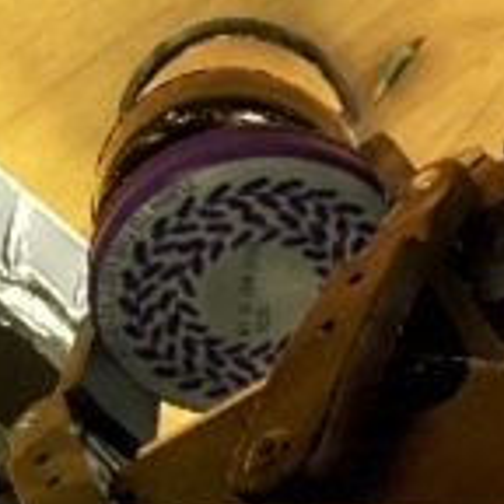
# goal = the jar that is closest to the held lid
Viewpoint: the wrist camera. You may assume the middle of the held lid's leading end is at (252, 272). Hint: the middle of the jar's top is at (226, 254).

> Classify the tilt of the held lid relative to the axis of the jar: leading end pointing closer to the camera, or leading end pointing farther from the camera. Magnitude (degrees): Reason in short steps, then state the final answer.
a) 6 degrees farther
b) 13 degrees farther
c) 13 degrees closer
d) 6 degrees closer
Leading end at (252, 272)
10 mm back along its center line: (259, 302)
If it were straight, that would be at (251, 291)
The difference has a component of 11.1 px farther from the camera
At about 4.83 px/mm, that's 11.1 / 4.83 = 2.3 mm
Its back end leans asin(2.3 / 10) = 13° that way, so its leading end points closer to the camera
Answer: c

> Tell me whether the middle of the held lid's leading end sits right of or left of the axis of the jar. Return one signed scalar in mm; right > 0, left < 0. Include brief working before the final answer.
Leading end at (252, 272), jar at (226, 254)
Gap along the axis ≈ 14.5 mm
Pushed straight on, it lands at (252, 247)
Its miss has a component of 25.6 px right
Scale that way ≈ 4.62 px/mm
Offset = 25.6 / 4.62 = 5.5 mm
Answer: 5.5

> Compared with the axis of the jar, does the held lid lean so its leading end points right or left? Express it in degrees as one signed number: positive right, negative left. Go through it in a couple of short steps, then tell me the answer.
Leading end at (252, 272)
10 mm back along its center line: (259, 302)
If it were straight, that would be at (251, 291)
The difference has a component of 8.9 px right
At about 5.26 px/mm, that's 8.9 / 5.26 = 1.7 mm
Its back end leans asin(1.7 / 10) = 10° that way, so its leading end points left
Answer: -10

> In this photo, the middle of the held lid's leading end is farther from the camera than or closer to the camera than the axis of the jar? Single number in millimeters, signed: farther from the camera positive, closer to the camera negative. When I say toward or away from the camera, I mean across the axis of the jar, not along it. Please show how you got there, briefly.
Leading end at (252, 272), jar at (226, 254)
Gap along the axis ≈ 14.5 mm
Pushed straight on, it lands at (252, 247)
Its miss has a component of 8.8 px closer to the camera
Scale that way ≈ 4.33 px/mm
Offset = 8.8 / 4.33 = 2.0 mm
Answer: -2.0

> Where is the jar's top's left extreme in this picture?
(90, 244)

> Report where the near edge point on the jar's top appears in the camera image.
(236, 119)

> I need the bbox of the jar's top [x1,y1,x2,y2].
[93, 121, 362, 375]

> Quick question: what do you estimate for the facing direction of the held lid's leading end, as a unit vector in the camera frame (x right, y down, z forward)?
[-0.15, -0.52, 0.84]

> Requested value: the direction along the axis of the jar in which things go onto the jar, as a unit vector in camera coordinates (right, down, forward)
[0.00, -0.30, 0.95]

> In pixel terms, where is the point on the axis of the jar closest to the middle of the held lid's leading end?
(223, 279)

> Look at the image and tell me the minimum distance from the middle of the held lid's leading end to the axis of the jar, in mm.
5.9 mm
